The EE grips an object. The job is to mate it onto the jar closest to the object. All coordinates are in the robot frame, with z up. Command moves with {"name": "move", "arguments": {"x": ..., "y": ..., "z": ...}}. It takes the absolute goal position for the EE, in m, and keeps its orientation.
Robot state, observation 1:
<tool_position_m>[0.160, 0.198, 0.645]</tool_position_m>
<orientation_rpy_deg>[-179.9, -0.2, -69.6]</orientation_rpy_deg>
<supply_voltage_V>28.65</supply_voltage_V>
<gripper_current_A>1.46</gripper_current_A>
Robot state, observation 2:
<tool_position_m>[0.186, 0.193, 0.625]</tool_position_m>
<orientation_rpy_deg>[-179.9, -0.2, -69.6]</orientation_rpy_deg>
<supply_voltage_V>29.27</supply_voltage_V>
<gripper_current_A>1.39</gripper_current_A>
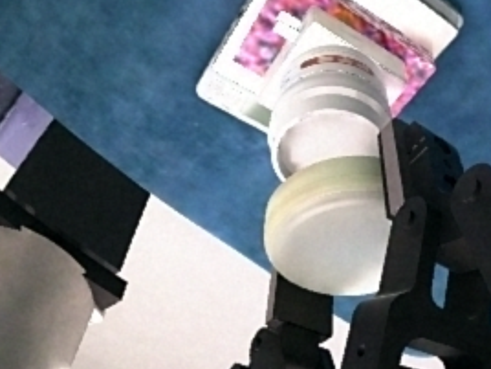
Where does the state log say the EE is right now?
[0.186, 0.193, 0.625]

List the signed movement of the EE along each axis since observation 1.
[0.026, -0.005, -0.020]

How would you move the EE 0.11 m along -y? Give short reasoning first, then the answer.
Now at [0.186, 0.193, 0.625]
Move by [0.000, -0.110, 0.000]
x: 0.186 + 0.000 = 0.186
y: 0.193 - 0.110 = 0.083
z: 0.625 + 0.000 = 0.625
So: {"name": "move", "arguments": {"x": 0.186, "y": 0.083, "z": 0.625}}

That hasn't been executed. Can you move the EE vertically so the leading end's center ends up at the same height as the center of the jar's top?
{"name": "move", "arguments": {"x": 0.186, "y": 0.193, "z": 0.595}}
